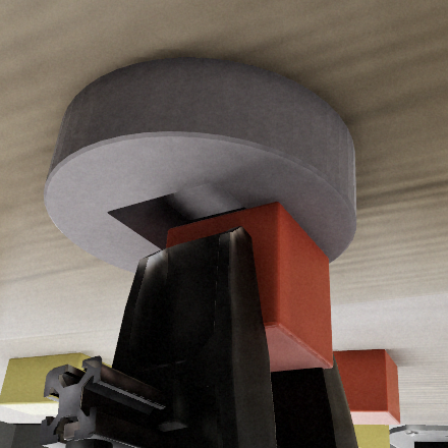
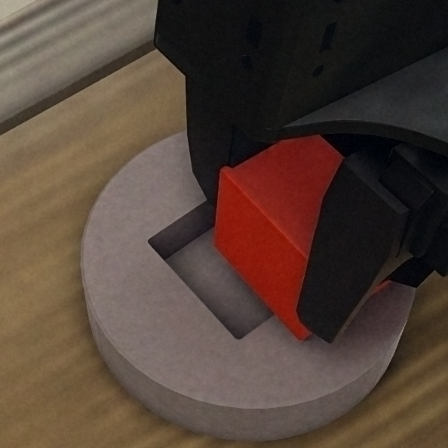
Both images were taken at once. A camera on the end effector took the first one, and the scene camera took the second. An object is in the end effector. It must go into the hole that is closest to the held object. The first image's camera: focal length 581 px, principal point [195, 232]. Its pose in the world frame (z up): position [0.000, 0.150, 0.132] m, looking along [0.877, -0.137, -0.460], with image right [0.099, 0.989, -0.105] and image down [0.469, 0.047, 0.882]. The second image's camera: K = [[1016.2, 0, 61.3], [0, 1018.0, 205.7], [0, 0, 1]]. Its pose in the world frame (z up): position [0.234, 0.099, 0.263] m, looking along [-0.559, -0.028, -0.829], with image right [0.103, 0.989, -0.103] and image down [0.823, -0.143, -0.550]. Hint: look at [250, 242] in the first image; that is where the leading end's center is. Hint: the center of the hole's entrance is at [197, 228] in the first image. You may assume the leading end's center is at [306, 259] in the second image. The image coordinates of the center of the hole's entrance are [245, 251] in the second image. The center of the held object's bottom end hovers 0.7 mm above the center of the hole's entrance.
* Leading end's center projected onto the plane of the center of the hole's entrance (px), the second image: [306, 261]
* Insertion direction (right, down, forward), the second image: [0.10, 0.55, 0.83]
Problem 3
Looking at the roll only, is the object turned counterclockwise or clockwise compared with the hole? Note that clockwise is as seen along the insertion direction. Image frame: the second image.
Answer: Clockwise
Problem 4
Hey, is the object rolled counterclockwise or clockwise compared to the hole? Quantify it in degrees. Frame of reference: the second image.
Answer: 2° clockwise
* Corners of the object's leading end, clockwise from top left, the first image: [166, 227], [278, 199], [329, 257], [228, 276]
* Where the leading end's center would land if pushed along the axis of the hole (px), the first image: [250, 240]
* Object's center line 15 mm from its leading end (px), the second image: [315, 220]
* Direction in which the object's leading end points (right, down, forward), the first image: [0.07, -0.87, 0.49]
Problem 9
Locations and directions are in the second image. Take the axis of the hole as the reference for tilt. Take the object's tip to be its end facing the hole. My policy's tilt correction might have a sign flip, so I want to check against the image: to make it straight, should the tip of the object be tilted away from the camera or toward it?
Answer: The tip should be tilted away from the camera.
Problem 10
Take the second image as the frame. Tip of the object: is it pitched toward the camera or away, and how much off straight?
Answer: Toward, 2°
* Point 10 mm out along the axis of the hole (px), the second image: [247, 226]
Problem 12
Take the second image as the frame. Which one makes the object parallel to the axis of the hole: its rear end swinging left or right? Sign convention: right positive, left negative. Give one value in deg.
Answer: -1
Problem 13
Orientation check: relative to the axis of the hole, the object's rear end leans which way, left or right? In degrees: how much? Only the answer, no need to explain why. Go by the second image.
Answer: 1° right
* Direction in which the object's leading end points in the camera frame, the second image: [0.07, 0.58, 0.81]
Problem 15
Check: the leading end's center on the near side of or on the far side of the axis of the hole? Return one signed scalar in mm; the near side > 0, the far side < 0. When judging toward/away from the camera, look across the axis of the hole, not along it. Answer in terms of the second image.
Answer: 0.3
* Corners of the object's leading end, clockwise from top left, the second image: [211, 245], [313, 184], [404, 274], [299, 343]
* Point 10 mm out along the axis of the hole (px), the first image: [193, 267]
